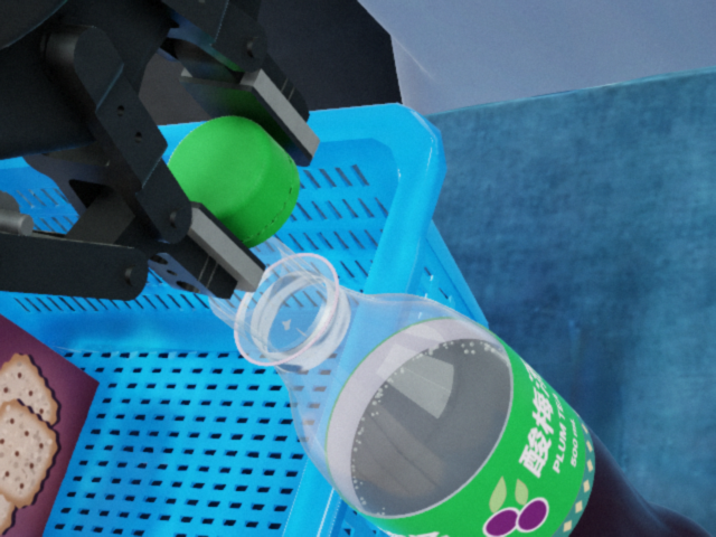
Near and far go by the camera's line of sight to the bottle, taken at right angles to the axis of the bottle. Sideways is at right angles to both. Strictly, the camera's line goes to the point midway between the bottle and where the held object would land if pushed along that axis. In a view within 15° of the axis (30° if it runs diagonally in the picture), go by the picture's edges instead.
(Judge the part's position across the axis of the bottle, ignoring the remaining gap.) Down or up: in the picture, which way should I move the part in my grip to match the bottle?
down

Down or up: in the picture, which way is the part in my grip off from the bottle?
up

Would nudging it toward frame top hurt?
Yes

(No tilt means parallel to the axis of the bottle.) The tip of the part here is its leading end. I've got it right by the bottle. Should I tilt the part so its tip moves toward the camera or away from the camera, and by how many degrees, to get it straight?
Tip toward the camera, 11°

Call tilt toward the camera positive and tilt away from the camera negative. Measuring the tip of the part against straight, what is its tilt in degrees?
-11°
